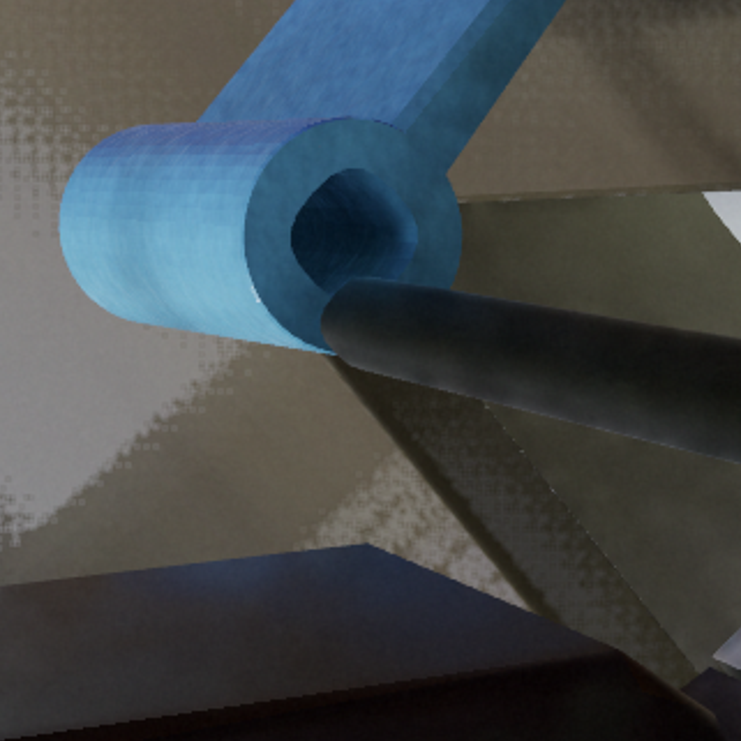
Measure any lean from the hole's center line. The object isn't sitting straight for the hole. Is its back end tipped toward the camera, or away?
Toward
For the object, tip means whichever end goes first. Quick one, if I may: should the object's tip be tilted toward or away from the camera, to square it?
Toward
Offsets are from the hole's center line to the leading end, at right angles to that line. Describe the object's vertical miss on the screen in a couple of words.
Too far down
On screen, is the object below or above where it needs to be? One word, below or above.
below
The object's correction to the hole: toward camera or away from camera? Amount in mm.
Away from camera, 2.3 mm.
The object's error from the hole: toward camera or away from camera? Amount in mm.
Toward camera, 2.3 mm.
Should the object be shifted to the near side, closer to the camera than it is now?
No
